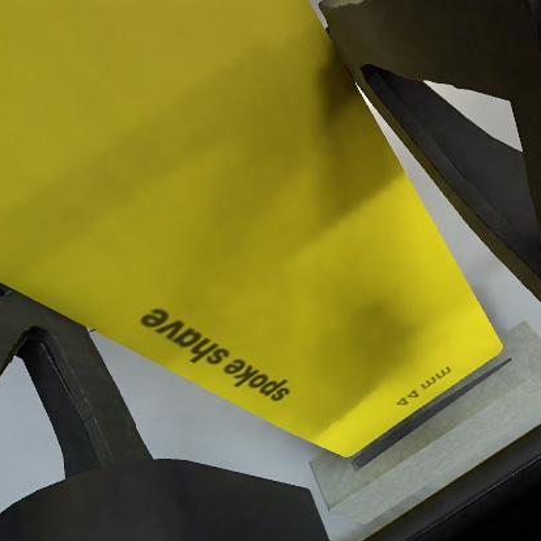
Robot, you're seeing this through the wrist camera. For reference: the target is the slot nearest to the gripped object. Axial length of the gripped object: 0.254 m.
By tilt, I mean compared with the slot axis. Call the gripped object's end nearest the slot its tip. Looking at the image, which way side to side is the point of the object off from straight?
Right
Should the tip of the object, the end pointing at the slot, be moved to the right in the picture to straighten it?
No
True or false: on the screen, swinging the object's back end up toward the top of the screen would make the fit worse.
True
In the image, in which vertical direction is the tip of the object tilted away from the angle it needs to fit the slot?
Down
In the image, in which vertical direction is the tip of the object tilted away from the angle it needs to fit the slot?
Down
